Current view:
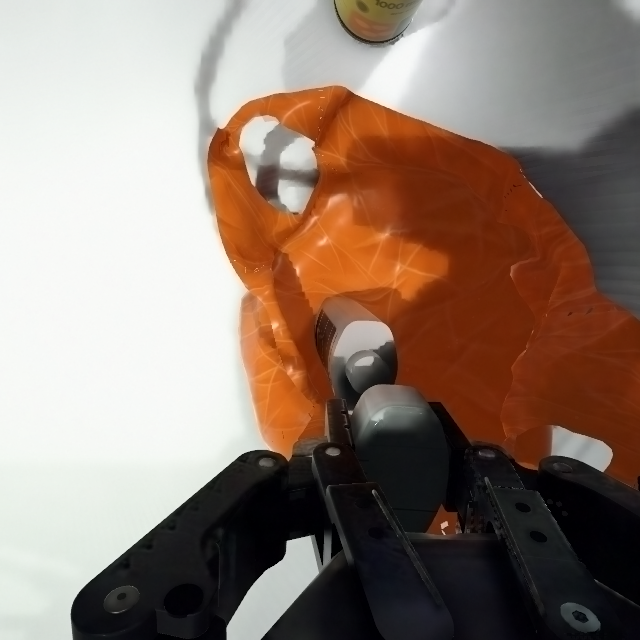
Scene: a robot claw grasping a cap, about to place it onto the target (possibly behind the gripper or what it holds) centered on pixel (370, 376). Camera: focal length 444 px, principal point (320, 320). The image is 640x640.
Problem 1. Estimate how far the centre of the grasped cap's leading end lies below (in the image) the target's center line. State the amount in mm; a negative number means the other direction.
12
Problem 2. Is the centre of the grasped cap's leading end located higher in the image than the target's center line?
No
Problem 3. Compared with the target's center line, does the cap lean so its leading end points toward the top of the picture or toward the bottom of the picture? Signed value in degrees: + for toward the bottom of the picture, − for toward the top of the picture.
-2
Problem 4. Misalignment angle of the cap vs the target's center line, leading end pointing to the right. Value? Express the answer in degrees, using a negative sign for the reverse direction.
4
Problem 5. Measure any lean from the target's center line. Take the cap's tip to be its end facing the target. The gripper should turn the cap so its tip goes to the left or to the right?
So the tip goes to the left.
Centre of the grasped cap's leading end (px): (387, 446)
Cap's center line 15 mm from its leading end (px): (396, 468)
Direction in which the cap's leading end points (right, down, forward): [-0.03, -0.20, 0.98]
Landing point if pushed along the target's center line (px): (363, 403)
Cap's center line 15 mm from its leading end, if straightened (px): (399, 467)
